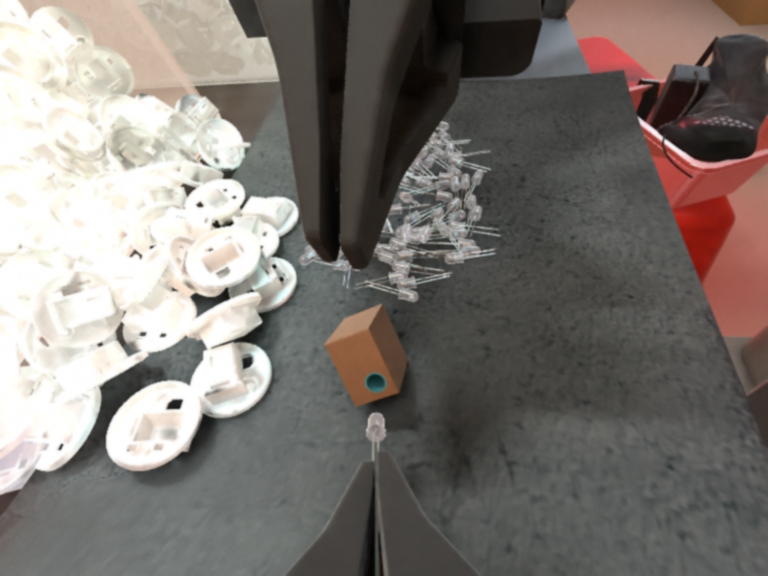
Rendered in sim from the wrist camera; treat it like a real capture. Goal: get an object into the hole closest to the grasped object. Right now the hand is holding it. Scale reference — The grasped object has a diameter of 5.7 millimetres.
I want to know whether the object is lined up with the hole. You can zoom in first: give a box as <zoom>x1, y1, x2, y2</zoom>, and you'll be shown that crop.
<zoom>310, 370, 450, 510</zoom>
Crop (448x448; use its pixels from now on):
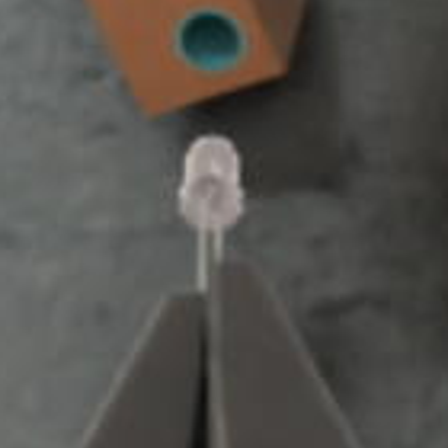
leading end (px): (212, 148)
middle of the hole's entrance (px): (210, 40)
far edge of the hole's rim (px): (201, 65)
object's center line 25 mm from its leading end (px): (205, 335)
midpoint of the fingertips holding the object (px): (212, 337)
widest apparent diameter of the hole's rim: 59 px
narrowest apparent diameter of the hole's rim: 52 px
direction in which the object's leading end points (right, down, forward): [0.01, -0.28, 0.96]
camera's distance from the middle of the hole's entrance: 14.2 cm
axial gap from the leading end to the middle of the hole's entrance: 14 mm
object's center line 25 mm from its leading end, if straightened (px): (153, 329)
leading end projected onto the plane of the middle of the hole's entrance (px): (238, 72)
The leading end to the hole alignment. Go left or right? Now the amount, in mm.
left, 4 mm
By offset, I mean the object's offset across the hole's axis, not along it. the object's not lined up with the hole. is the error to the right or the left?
to the right
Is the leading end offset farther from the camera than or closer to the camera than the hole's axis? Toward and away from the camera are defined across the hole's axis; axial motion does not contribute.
farther
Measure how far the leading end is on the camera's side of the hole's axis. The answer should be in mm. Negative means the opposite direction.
-2
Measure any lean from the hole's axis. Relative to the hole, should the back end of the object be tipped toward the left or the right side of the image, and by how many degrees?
Toward the left side, 9 degrees
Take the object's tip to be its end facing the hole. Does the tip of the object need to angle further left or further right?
Further right
